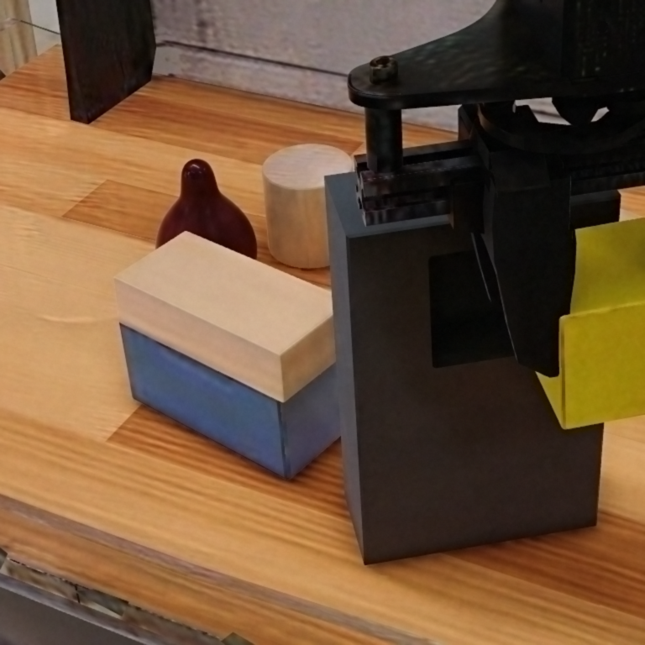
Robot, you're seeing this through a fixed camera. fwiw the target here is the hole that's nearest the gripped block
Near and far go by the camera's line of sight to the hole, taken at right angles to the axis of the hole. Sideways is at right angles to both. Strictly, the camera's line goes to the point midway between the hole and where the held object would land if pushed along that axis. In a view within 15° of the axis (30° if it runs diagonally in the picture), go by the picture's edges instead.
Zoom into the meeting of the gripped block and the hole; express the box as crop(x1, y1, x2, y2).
crop(305, 120, 645, 460)
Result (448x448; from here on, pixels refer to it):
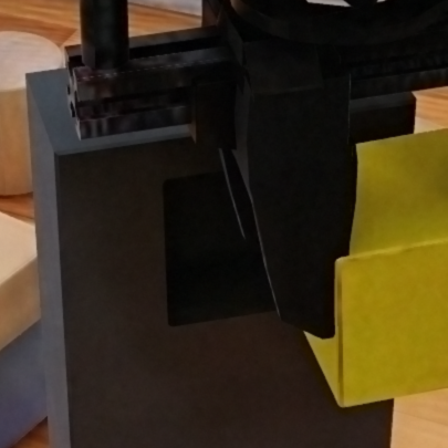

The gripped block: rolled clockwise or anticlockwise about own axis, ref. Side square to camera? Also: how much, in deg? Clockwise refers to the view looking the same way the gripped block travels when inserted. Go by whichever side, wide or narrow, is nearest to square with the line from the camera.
Clockwise, 24°

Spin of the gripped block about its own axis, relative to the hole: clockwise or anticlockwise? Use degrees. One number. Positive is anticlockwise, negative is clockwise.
2

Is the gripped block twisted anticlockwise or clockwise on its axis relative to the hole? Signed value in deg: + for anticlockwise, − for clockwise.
2

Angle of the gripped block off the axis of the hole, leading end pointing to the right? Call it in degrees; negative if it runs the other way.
1

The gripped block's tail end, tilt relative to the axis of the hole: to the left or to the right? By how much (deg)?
Left, 1°

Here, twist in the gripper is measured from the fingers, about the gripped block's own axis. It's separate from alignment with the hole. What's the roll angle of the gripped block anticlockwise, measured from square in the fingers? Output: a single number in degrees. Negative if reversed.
2

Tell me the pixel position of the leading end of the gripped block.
[365, 215]

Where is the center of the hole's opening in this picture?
[247, 243]

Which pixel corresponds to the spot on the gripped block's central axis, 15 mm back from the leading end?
[395, 268]

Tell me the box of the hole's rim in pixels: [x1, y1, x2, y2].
[163, 154, 333, 327]

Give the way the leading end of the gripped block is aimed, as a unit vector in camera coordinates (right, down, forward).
[-0.17, -0.58, 0.80]

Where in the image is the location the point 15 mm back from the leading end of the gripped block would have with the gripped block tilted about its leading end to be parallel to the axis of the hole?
[395, 267]

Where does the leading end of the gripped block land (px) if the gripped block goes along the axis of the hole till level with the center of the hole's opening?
[357, 201]
